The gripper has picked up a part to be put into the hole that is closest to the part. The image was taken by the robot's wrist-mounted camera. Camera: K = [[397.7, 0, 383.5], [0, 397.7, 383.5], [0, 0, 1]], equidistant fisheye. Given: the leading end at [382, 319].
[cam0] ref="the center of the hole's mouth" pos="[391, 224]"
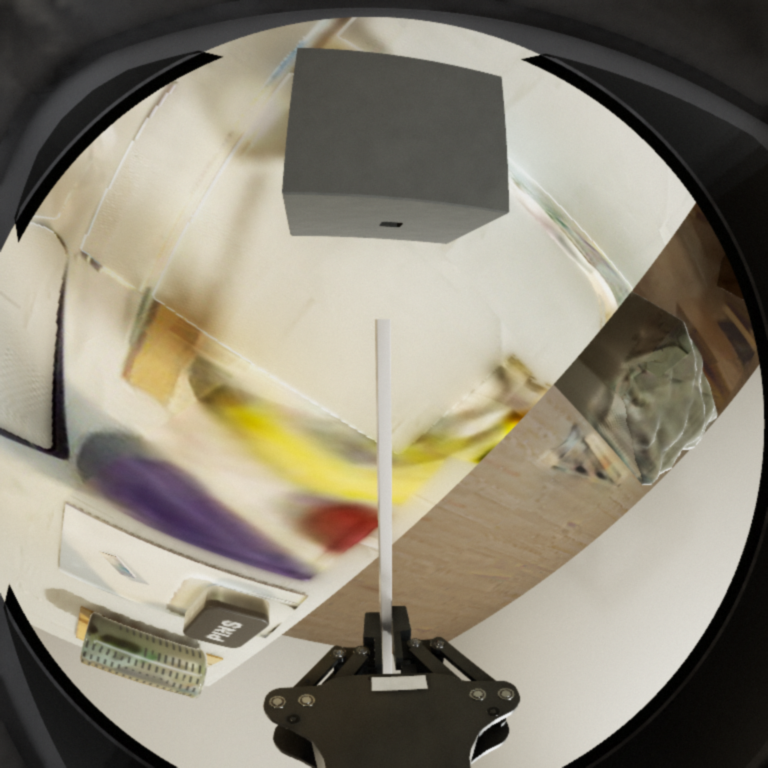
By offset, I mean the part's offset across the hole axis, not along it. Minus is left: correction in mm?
2 mm
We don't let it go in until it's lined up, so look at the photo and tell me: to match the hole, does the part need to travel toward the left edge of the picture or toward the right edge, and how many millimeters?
Toward the right edge, 2 mm
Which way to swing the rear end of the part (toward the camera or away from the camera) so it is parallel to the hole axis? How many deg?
0.3 degrees toward
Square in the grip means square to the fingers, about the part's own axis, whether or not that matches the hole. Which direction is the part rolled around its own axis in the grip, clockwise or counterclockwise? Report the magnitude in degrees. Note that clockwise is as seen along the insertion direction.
Unclear from this view: probably between 11.0 degrees clockwise and 21.0 degrees counterclockwise. A closer look or another angle would help.
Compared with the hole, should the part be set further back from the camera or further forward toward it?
Further forward
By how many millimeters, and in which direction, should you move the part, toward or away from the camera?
7 mm toward the camera
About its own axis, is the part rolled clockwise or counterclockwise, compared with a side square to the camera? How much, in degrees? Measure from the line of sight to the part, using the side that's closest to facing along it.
Can't tell exactly from this view: probably between 15.0 degrees clockwise and 17.0 degrees counterclockwise. A closer look or another angle would help.
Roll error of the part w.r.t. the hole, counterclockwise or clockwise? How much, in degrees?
Unclear from this view: somewhere between 3.0 degrees clockwise and 29.0 degrees counterclockwise. A closer look or another angle would help.
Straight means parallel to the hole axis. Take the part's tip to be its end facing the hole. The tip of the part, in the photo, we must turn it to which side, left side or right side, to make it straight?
right
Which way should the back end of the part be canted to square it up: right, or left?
It should be canted left.
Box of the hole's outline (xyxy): [378, 221, 403, 227]
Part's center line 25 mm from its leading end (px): [383, 385]
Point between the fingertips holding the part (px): [385, 616]
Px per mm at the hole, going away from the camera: 0.7
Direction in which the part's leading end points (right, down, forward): [-0.01, -0.99, -0.16]
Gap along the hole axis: 34 mm
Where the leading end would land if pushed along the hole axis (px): [384, 229]
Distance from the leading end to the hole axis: 8 mm
